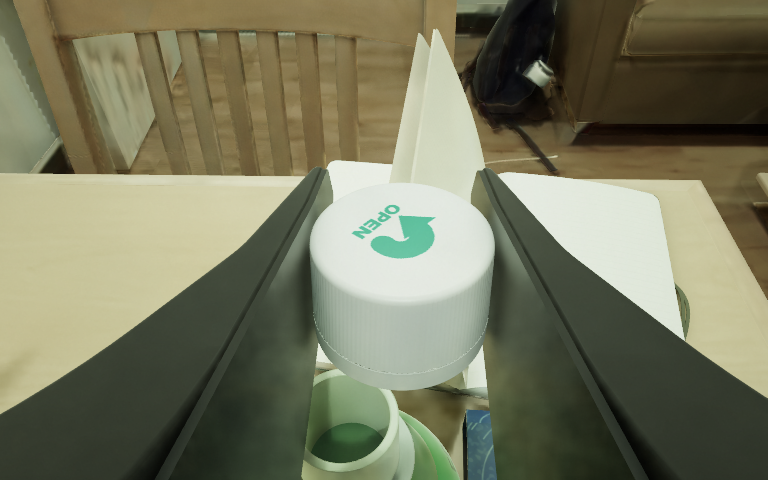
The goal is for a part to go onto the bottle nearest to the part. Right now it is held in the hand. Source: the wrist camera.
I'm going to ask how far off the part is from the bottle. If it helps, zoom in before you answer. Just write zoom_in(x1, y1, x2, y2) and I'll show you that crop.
zoom_in(210, 70, 620, 480)
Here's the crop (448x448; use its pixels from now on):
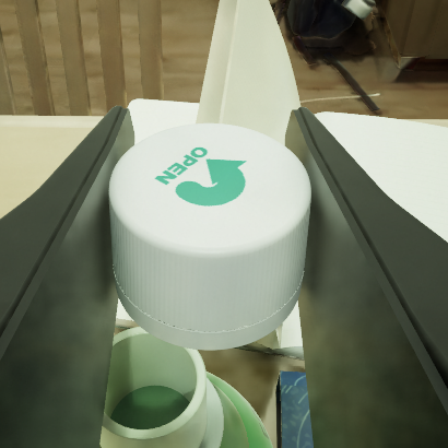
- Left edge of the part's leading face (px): [115, 278]
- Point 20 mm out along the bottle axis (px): [137, 326]
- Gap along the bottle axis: 34.2 mm
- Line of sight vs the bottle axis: 27.6°
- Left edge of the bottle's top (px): [83, 383]
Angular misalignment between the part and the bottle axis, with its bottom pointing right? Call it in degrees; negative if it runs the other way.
-1.2
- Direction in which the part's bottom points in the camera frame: [0.01, 0.76, 0.65]
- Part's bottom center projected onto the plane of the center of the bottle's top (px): [207, 371]
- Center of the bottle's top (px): [145, 378]
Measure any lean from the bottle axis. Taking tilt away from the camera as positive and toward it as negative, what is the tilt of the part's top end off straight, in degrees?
+4.7°
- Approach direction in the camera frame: [0.02, 0.70, 0.71]
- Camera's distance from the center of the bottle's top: 13.3 cm
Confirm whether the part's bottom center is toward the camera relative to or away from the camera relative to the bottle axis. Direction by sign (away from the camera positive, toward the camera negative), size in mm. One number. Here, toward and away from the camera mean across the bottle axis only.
0.3
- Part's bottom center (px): [207, 272]
